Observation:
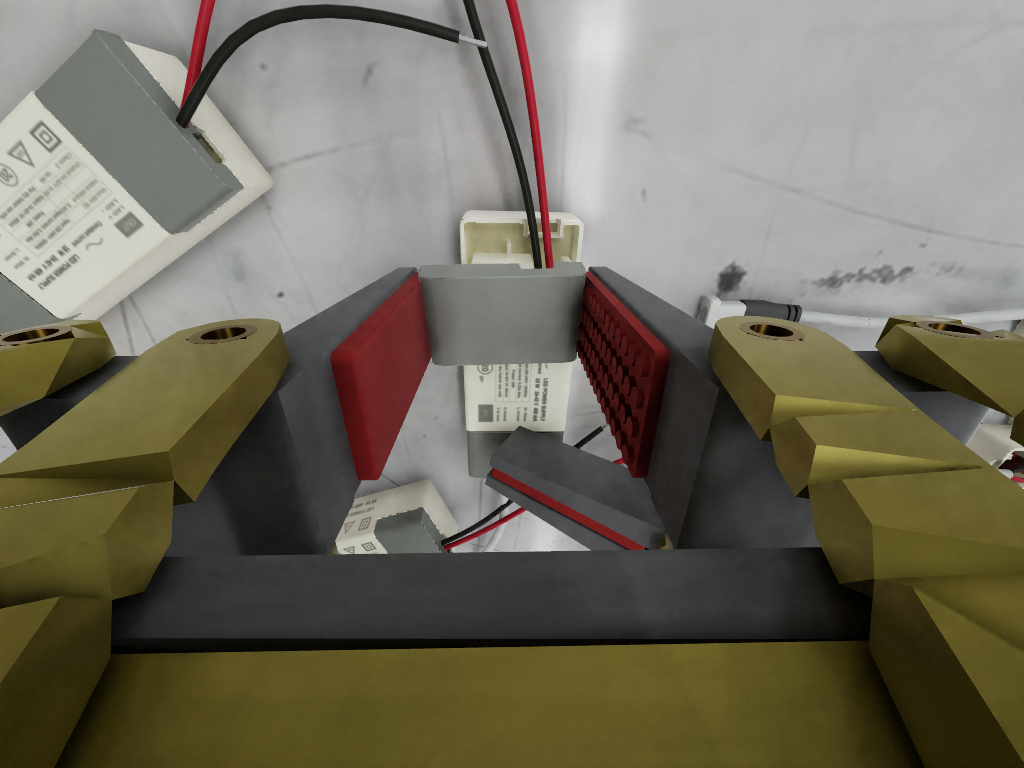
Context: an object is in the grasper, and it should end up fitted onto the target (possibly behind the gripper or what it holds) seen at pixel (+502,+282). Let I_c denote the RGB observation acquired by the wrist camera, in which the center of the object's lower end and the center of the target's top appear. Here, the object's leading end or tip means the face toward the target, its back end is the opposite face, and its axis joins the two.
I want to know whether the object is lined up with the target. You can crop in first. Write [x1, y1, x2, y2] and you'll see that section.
[390, 170, 610, 390]
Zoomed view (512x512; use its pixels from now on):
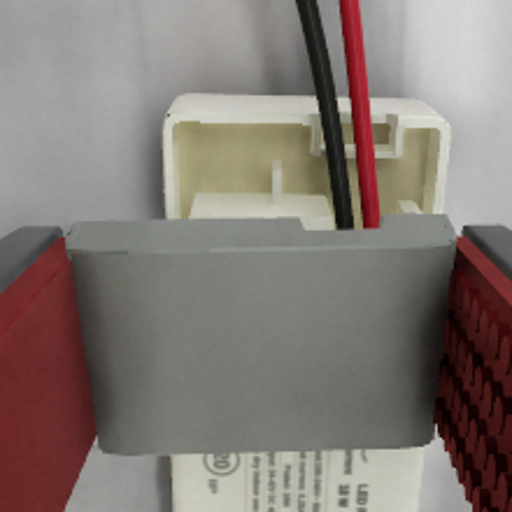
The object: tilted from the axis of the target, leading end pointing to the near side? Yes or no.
Yes
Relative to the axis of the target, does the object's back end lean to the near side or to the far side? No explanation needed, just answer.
Far side
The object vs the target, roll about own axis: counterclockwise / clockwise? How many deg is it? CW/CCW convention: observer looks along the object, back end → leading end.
2 degrees counterclockwise
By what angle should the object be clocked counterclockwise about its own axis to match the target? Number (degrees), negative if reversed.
-2
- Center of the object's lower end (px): (262, 299)
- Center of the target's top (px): (260, 261)
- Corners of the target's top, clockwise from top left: (187, 213), (335, 215), (330, 306), (189, 304)
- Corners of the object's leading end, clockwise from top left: (105, 215), (414, 209), (400, 373), (127, 379)
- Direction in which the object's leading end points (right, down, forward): [-0.03, -0.62, 0.79]
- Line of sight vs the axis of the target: 16 degrees
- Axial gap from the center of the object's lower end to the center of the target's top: 18 mm
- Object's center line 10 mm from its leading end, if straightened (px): (263, 327)
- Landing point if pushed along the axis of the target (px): (261, 258)
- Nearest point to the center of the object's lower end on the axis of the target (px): (262, 302)
